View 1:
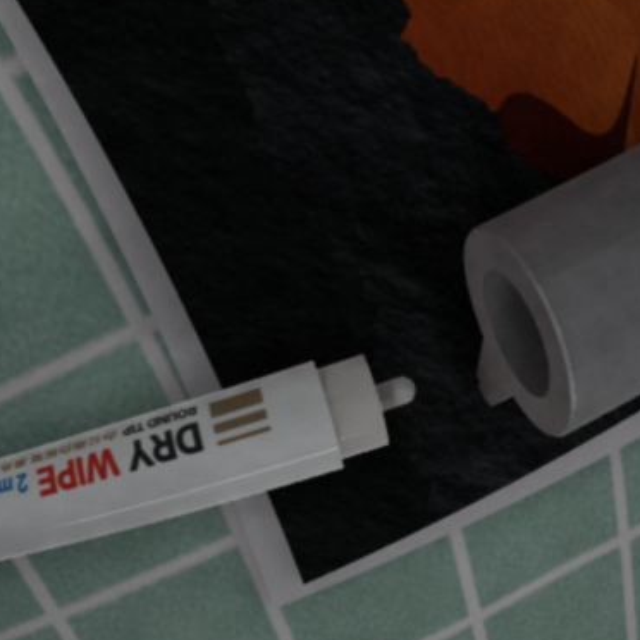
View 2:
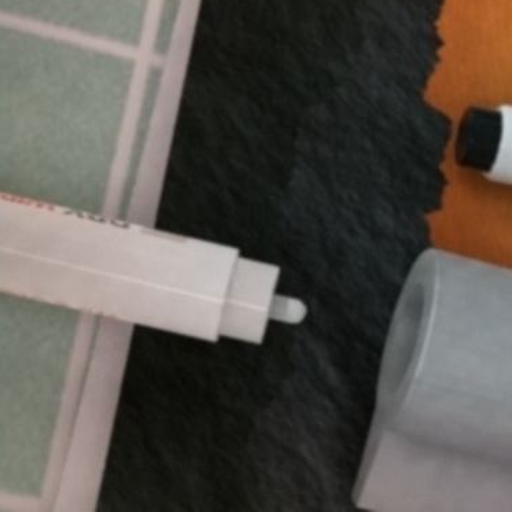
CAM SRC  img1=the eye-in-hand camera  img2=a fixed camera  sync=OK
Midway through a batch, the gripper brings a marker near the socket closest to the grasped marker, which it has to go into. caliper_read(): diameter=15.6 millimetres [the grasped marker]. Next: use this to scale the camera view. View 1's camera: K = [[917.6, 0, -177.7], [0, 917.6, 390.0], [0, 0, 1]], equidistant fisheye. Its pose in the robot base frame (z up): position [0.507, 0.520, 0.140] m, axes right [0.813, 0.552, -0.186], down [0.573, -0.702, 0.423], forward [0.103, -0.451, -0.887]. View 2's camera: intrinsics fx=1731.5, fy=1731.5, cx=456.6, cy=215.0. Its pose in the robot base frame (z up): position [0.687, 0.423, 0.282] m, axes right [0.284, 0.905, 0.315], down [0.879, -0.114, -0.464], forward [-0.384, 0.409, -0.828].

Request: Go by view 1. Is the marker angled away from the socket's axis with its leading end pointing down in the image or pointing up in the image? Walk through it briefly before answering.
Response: Leading end at (414, 386)
50 mm back along its center line: (91, 484)
If it were straight, that would be at (97, 525)
The difference has a component of 40.5 px up in the image
At about 6.79 px/mm, that's 40.5 / 6.79 = 6.0 mm
Its tail end leans asin(6.0 / 50) = 7° that way, so its leading end points down in the image
So: Down
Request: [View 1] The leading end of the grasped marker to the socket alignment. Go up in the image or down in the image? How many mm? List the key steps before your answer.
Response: Leading end at (414, 386), socket at (515, 333)
Gap along the axis ≈ 17.5 mm
Pushed straight in, it lands at (516, 336)
Its miss has a component of 2.4 px down in the image
Scale that way ≈ 7.14 px/mm
Offset = 2.4 / 7.14 = 0.3 mm
So: Up, 0.3 mm
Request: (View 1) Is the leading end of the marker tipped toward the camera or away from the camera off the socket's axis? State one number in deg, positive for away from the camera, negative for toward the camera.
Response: -6
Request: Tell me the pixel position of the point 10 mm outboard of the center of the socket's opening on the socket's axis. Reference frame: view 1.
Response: (458, 362)
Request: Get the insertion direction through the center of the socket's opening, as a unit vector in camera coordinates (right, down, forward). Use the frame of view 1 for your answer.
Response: [0.84, -0.40, -0.37]
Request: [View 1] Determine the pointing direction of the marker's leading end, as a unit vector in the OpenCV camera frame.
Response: [0.83, -0.29, -0.48]
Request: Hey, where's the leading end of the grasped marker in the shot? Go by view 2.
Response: (305, 313)
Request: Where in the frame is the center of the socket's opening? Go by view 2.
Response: (405, 338)
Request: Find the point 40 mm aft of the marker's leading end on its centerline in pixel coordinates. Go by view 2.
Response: (68, 257)
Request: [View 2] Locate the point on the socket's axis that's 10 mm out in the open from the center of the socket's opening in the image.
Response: (348, 323)
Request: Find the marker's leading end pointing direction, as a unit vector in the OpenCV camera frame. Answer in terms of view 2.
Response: [0.97, 0.23, 0.06]
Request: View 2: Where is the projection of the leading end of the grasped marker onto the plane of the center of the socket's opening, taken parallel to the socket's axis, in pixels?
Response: (405, 339)
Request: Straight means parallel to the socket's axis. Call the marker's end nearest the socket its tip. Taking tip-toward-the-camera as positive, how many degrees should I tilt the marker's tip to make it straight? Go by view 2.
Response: -9 degrees
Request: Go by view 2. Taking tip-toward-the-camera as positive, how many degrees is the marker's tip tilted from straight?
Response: 9 degrees
